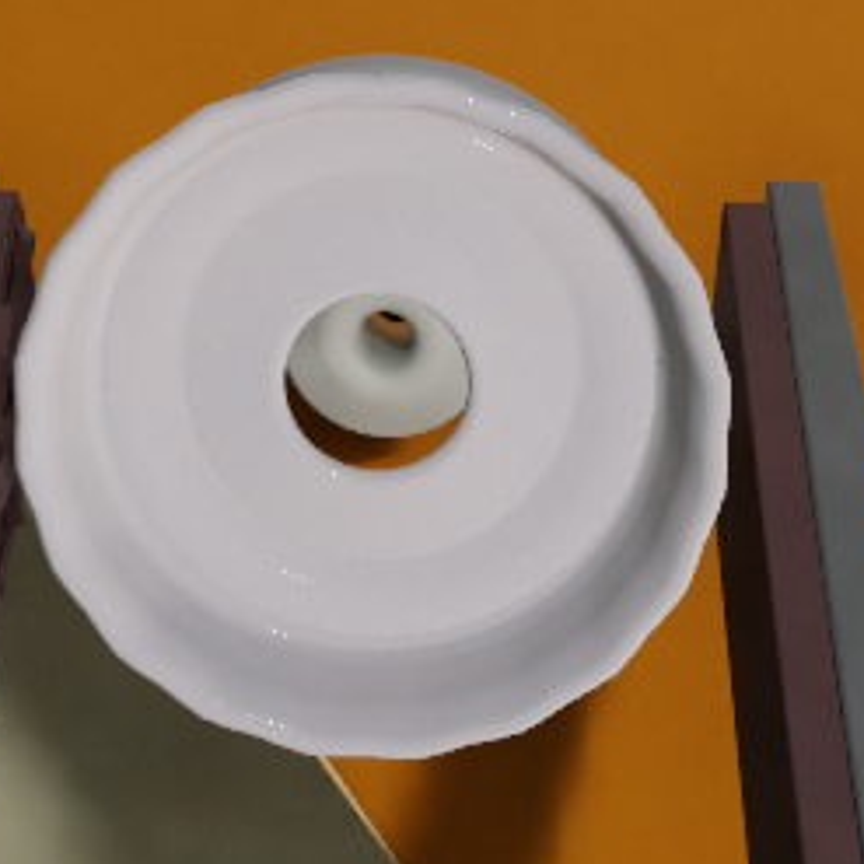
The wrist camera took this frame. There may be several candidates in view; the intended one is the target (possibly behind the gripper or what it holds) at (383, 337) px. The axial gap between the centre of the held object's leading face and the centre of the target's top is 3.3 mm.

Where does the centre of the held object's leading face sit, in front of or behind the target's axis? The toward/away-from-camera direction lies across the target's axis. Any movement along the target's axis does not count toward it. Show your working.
Leading end at (385, 323), target at (383, 337)
Gap along the axis ≈ 3.3 mm
Pushed straight on, it lands at (390, 310)
Its miss has a component of 27.9 px toward the viewer
Scale that way ≈ 12.33 px/mm
Offset = 27.9 / 12.33 = 2.3 mm
Answer: in front

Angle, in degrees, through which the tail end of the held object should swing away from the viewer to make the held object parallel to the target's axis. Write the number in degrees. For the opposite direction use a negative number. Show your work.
If it were straight, the held object would be seen about 19° from end-on
It's seen about 17° from end-on
Its tail end leans 19 - 17 = 2° toward the viewer, so its leading end points away from the viewer
Answer: 2
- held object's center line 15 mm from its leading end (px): (375, 388)
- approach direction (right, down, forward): [0.11, -0.19, 0.97]
